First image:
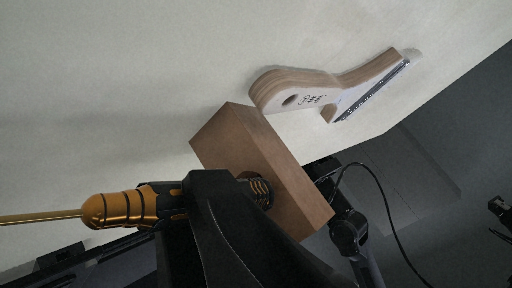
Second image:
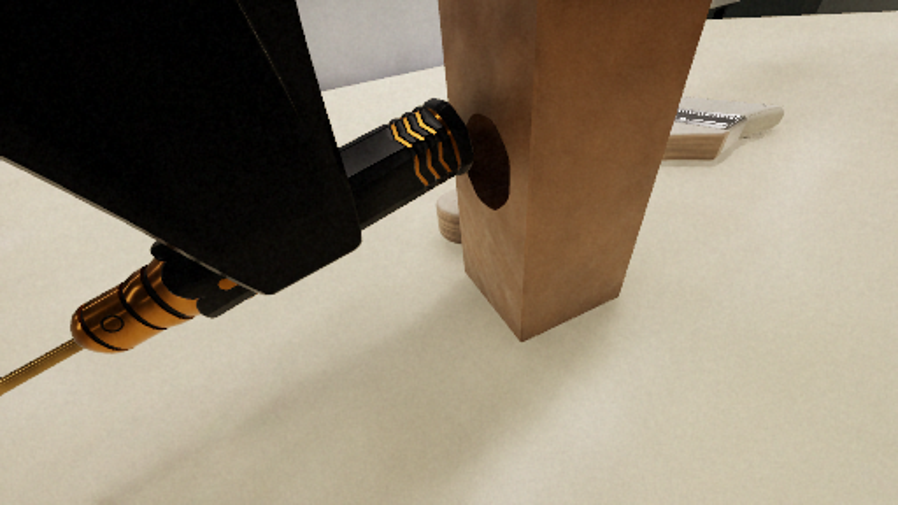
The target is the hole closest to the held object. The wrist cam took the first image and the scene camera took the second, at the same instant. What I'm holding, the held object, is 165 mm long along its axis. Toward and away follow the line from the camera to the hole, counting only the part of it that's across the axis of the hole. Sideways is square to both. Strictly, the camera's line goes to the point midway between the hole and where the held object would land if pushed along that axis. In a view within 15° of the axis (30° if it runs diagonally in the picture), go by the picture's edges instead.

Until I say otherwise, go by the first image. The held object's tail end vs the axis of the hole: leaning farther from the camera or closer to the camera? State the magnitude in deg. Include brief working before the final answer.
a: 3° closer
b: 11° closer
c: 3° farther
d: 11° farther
If it were straight, the held object would be seen about 30° from end-on
It's seen about 41° from end-on
Its tail end leans 41 - 30 = 11° farther from the camera, so its leading end points closer to the camera
Answer: d
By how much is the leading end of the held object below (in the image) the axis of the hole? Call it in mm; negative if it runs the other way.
4.0
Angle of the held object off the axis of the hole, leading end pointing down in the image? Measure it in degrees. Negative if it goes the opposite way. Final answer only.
9
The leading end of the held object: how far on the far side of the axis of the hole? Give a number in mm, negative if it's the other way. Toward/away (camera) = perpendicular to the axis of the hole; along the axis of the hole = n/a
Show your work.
The first image: leading end at [261, 195], hole at [249, 191]
The second image: leading end at [452, 135], hole at [484, 164]
Let g be the gap along the axis, d the offset away from the first image's camera, and s the offset downward in the first image
s ≈ 4.0 mm
In the first image it looks -5.3 mm out along the axis: 0.53 g + 0.85 d - 0.02 s = -5.3
In the second image it looks 6.0 mm out along the axis: 0.9 g - 0.33 d - 0.29 s = 6.0
Solving: g = 4.6 mm, d = -9.0 mm
Answer: -9.0
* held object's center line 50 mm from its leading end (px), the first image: [181, 203]
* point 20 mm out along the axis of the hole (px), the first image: [229, 197]
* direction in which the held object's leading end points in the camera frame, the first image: [0.66, 0.07, 0.75]
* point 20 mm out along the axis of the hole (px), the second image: [409, 185]
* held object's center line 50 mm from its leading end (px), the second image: [266, 239]
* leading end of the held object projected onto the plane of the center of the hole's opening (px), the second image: [469, 131]
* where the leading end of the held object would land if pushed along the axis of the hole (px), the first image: [265, 193]
